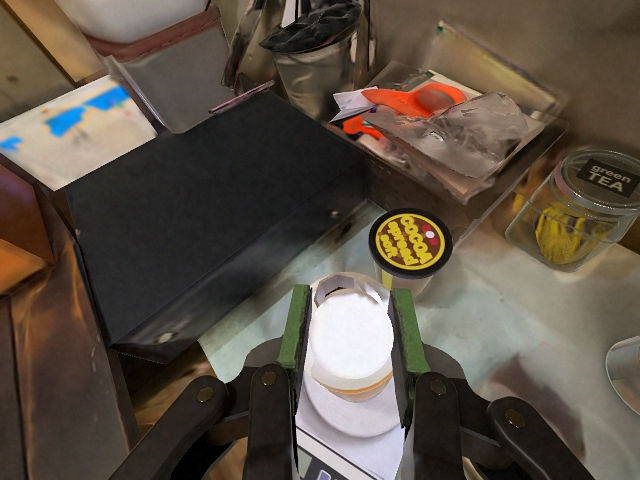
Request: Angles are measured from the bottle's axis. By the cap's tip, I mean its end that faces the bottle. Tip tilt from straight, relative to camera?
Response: 27.9° away from the camera.
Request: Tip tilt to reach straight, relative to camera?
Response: 27.9° toward the camera.
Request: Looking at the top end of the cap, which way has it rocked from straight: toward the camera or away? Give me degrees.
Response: Toward the camera, 27.9°
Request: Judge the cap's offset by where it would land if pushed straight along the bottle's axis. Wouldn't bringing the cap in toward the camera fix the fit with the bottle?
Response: No
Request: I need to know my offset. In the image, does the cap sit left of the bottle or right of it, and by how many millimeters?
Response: Right of it, 1.7 mm
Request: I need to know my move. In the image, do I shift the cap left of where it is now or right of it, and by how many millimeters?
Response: Left of it, 1.7 mm
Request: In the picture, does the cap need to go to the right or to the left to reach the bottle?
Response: It needs to go to the left.
